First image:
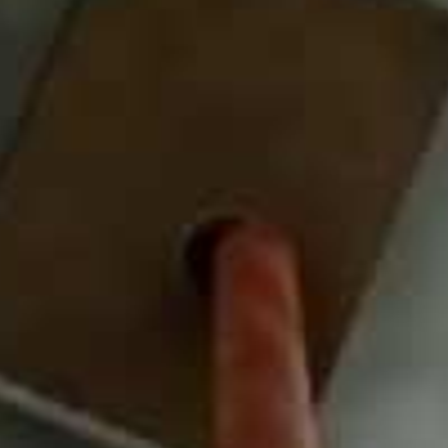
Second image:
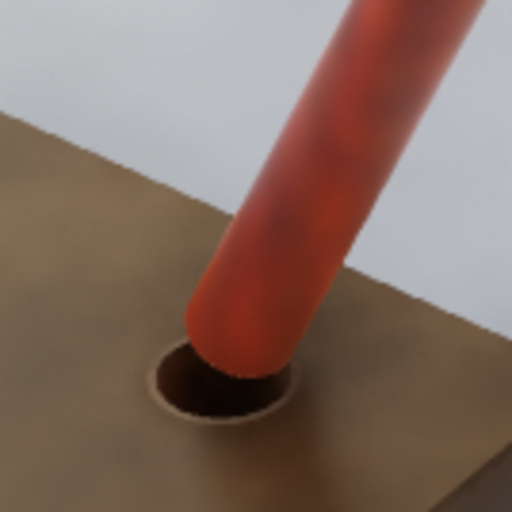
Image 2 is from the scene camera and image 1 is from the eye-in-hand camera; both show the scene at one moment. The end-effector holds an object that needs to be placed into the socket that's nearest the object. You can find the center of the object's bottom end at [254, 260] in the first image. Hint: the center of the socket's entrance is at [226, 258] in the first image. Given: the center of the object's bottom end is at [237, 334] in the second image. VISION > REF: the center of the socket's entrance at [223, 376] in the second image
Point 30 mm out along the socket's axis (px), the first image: [263, 220]
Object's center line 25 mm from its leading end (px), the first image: [258, 330]
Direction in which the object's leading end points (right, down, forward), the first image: [-0.01, -0.39, 0.92]
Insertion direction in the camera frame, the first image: [-0.12, 0.02, 0.99]
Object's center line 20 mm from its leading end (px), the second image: [327, 169]
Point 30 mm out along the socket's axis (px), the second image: [205, 48]
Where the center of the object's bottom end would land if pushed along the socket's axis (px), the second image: [238, 353]
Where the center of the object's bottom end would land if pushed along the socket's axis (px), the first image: [252, 262]
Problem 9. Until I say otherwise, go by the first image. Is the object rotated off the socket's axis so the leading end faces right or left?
Right
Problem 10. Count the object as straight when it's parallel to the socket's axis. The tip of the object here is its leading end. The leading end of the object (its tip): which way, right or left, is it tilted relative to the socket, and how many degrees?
Right, 6°
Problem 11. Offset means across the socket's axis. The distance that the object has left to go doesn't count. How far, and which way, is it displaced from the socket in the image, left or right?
2.9 mm right
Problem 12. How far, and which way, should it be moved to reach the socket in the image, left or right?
2.9 mm left
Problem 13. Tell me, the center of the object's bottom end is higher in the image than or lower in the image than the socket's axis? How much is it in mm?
0.3 mm lower
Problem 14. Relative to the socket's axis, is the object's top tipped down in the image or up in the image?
Down
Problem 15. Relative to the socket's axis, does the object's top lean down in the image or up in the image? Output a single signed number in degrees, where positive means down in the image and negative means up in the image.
24
